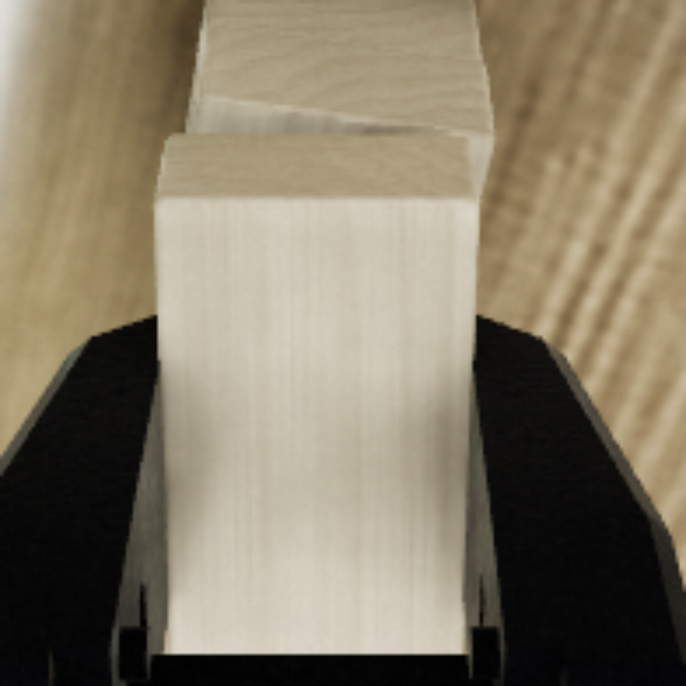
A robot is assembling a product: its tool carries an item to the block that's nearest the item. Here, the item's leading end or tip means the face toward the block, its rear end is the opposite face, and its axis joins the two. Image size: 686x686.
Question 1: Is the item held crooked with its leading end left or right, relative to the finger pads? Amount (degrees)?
0°
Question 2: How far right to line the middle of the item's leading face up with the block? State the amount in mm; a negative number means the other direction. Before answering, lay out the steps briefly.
Leading end at (318, 401), block at (301, 356)
Gap along the axis ≈ 6.3 mm
Pushed straight on, it lands at (318, 358)
Its miss has a component of 17.4 px right
Scale that way ≈ 10.11 px/mm
Offset = 17.4 / 10.11 = 1.7 mm
So: -1.7
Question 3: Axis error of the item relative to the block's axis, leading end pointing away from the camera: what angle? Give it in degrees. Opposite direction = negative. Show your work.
If it were straight, the item would be seen about 42° from end-on
It's seen about 33° from end-on
Its rear end leans 42 - 33 = 9° towards the camera, so its leading end points away from the camera
So: 9
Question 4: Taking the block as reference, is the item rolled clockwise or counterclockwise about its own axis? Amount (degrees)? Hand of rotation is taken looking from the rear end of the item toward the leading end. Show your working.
Across its leading end, its midline runs from (174, 401) to (462, 402)
Matched to the block, that would run from (175, 381) to (459, 421)
So it's rolled about 9° counterclockwise
So: 9° counterclockwise
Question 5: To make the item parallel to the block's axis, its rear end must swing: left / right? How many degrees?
1° right
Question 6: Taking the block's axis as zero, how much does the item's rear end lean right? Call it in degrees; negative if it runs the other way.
-1
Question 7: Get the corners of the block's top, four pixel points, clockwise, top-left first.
(196, 95), (502, 136), (389, 576), (126, 548)
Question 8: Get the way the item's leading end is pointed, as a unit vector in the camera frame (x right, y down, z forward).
[-0.01, -0.39, 0.92]
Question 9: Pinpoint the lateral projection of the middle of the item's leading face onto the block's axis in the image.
(300, 399)
